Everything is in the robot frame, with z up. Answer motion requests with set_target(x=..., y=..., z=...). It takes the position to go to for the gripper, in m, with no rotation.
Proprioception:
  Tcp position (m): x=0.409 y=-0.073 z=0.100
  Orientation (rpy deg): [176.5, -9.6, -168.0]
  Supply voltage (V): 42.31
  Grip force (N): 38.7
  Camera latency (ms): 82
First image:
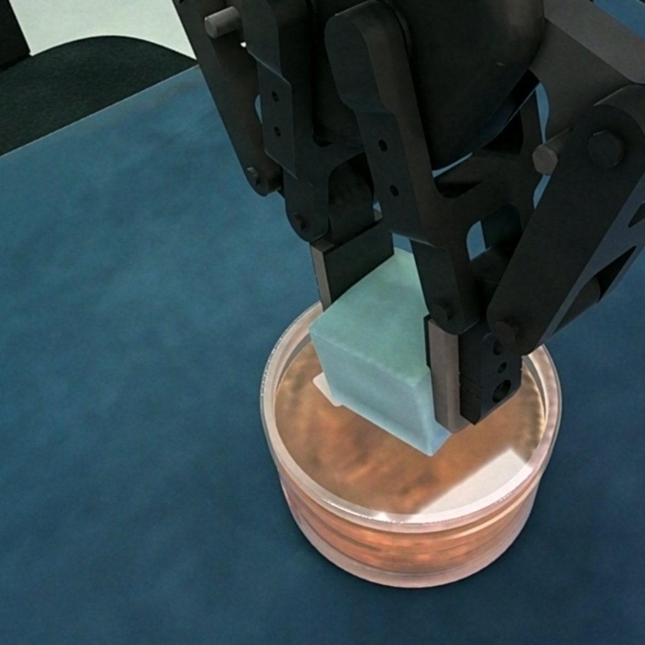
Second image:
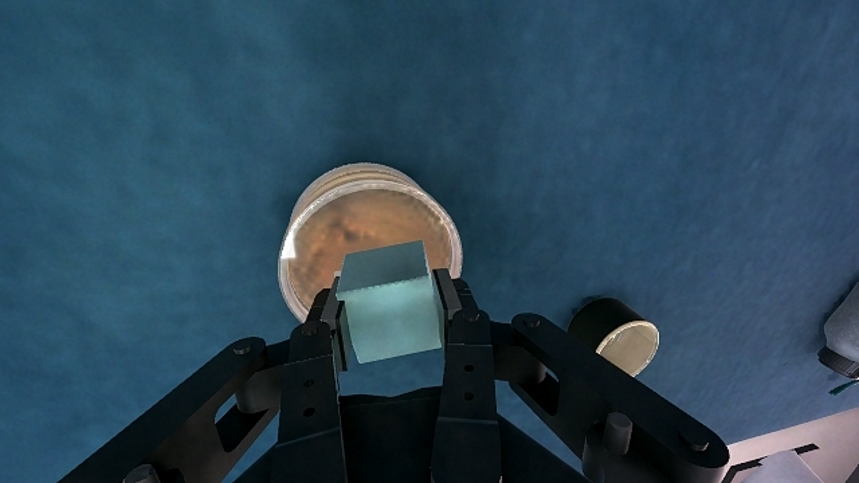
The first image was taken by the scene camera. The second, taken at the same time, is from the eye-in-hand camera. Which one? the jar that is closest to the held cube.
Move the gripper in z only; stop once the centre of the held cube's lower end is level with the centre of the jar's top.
set_target(x=0.409, y=-0.073, z=0.092)
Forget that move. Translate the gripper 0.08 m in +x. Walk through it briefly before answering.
Now at x=0.409 y=-0.073 z=0.100
Move by x=0.080 y=0.000 z=0.000
x: 0.409 + 0.080 = 0.489
y: -0.073 + 0.000 = -0.073
z: 0.100 + 0.000 = 0.100
So: set_target(x=0.489, y=-0.073, z=0.100)
